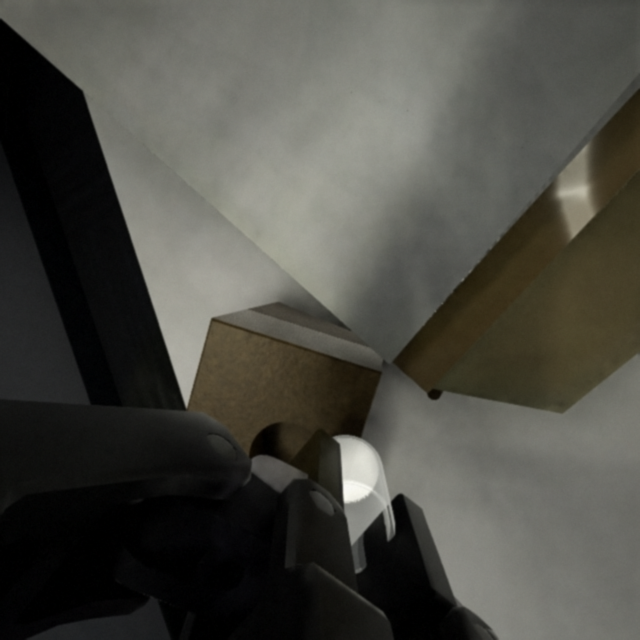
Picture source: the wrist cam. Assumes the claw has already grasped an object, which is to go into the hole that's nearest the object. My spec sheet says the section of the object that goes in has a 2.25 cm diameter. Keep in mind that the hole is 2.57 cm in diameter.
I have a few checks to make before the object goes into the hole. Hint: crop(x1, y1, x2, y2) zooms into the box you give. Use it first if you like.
crop(120, 230, 500, 610)
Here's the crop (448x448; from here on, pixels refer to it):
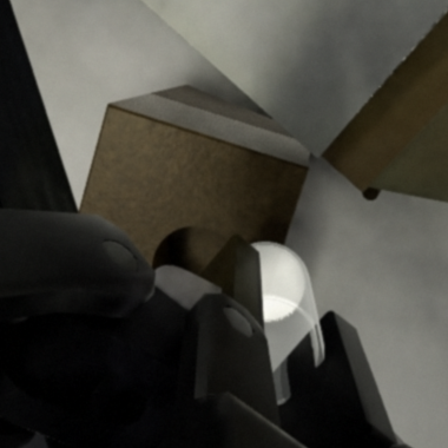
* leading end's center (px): (266, 282)
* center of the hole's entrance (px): (197, 271)
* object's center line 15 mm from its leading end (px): (265, 311)
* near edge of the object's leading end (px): (278, 242)
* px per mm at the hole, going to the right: 3.6
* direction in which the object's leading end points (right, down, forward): [0.06, -0.10, 0.99]
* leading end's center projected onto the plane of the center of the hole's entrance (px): (268, 266)
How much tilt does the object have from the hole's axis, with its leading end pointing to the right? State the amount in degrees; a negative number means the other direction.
-3.0
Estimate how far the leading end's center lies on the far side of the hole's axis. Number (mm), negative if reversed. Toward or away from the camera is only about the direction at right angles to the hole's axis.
-7.5
